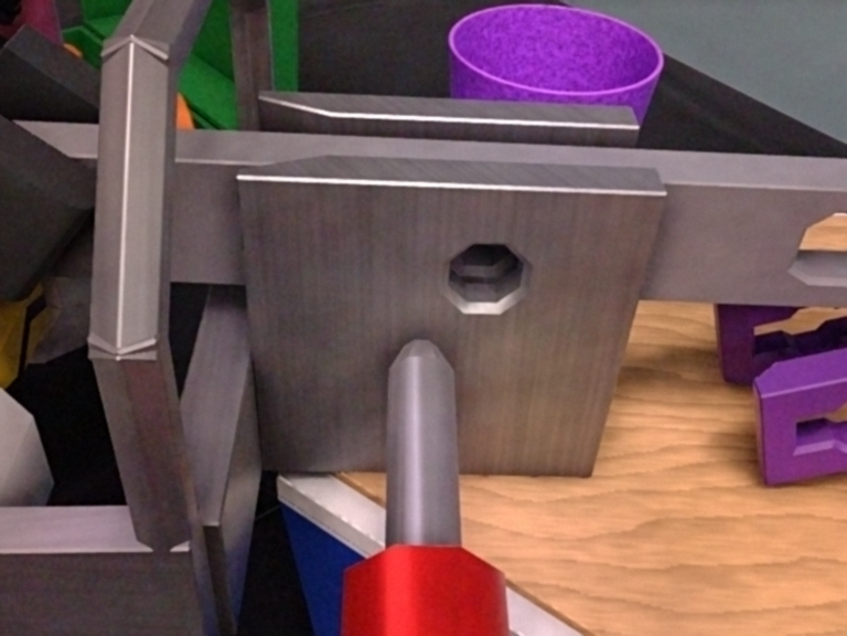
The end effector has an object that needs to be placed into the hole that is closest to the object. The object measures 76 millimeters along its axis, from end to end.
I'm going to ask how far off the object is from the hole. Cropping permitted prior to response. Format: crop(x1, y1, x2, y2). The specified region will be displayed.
crop(210, 140, 560, 490)
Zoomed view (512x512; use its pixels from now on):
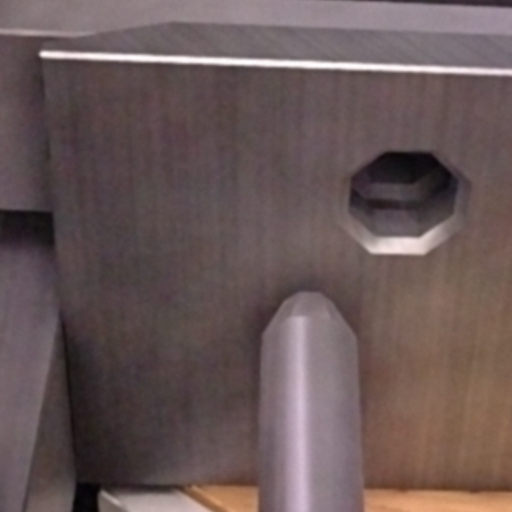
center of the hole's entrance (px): [404, 202]
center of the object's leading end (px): [307, 306]
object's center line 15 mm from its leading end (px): [309, 442]
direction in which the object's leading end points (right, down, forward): [-0.01, -0.70, 0.71]
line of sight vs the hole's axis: 38 deg
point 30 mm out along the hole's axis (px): [433, 473]
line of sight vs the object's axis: 47 deg
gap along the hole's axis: 3.0 mm
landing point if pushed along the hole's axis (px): [307, 284]
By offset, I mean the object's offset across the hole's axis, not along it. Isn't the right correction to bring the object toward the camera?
Yes
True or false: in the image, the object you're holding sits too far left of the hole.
True
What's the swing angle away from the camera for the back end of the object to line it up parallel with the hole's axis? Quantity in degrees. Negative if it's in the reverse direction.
-4
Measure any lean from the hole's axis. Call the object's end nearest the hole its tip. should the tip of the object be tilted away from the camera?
yes
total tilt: 4 deg
